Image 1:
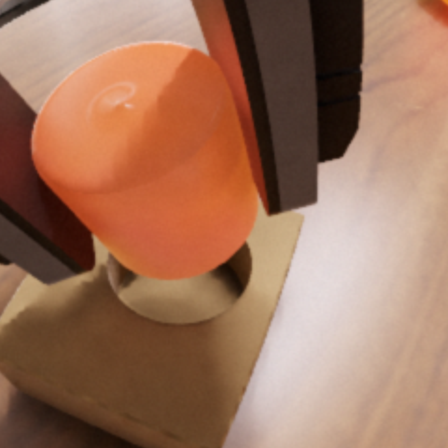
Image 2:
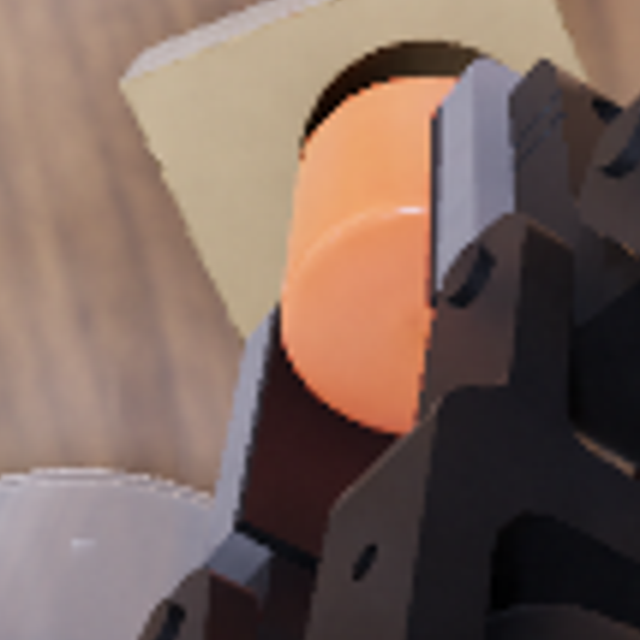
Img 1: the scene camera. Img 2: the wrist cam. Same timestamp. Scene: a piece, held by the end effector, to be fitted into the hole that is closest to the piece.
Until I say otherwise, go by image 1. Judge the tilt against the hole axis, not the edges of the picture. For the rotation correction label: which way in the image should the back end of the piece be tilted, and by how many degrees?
Right, 14°
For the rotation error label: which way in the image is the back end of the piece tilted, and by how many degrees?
Left, 14°
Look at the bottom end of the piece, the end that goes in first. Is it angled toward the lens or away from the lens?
away
